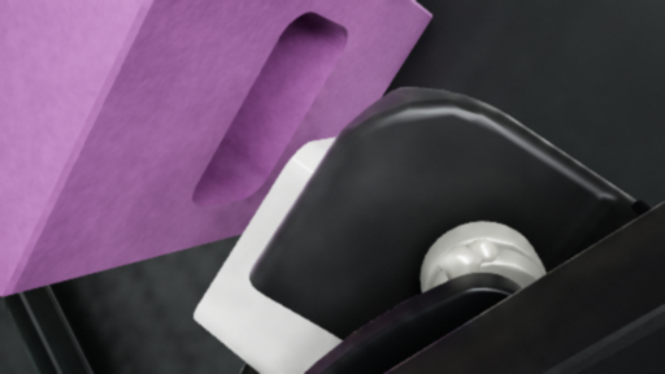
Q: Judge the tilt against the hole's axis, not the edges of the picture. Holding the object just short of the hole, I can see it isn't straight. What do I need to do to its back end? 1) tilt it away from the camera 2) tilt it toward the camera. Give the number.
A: 2

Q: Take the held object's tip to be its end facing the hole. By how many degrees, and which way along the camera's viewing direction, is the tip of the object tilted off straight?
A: 5.8° toward the camera

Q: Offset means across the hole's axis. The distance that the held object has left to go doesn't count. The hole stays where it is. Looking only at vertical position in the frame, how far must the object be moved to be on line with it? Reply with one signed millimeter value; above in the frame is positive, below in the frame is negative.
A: +19 mm

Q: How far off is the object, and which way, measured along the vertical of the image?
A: 19 mm toward the bottom

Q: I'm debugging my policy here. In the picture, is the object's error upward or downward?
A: Downward
